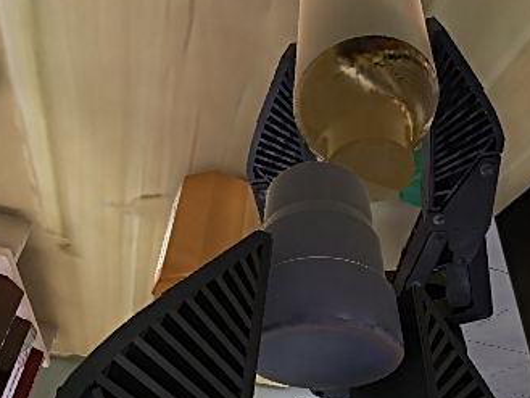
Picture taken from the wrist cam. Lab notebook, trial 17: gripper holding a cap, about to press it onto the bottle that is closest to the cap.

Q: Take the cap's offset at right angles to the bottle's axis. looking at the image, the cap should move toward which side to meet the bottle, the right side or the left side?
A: the right side

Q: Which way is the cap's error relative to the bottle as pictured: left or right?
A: Left

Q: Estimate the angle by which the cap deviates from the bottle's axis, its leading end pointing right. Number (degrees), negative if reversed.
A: -1

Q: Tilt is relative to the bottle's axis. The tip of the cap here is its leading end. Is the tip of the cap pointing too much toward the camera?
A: No

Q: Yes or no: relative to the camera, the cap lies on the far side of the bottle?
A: No

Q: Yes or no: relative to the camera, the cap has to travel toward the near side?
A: No
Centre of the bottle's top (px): (368, 173)
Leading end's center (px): (317, 202)
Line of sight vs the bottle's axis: 44°

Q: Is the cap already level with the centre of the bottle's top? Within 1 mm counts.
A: No
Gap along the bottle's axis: 14.6 mm
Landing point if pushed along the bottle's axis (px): (318, 162)
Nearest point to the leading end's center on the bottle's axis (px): (371, 212)
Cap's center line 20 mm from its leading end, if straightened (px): (315, 266)
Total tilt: 3°
